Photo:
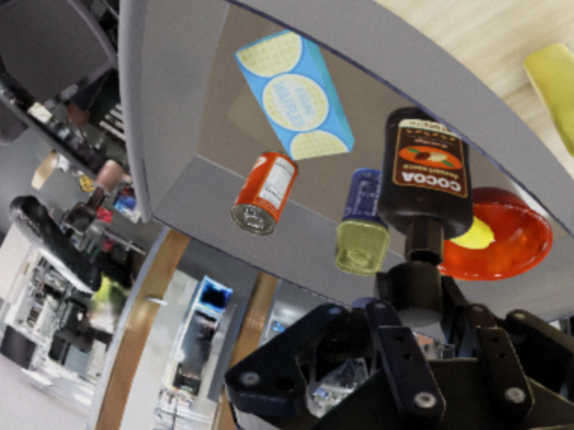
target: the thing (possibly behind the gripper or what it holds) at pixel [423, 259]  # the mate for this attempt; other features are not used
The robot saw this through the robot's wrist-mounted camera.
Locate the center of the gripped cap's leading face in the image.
(412, 275)
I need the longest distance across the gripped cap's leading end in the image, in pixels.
54 px
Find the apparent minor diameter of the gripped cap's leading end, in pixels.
26 px
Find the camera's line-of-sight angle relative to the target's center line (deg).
58°
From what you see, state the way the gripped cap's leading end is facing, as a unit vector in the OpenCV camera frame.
[0.06, -0.82, 0.57]
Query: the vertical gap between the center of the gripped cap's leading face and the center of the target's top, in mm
19.3 mm
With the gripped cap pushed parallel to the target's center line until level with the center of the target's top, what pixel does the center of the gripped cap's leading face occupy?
(415, 246)
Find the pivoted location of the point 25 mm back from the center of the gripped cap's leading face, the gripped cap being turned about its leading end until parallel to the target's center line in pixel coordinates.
(408, 317)
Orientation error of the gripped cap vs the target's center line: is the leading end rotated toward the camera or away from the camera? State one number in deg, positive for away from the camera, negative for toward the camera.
0
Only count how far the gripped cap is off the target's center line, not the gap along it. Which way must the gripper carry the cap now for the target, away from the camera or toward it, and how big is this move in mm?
Away from the camera, 14.0 mm.
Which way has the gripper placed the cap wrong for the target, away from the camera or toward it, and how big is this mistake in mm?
Toward the camera, 14.0 mm.
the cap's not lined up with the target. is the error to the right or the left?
to the left
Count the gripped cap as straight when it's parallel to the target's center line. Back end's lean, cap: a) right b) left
a
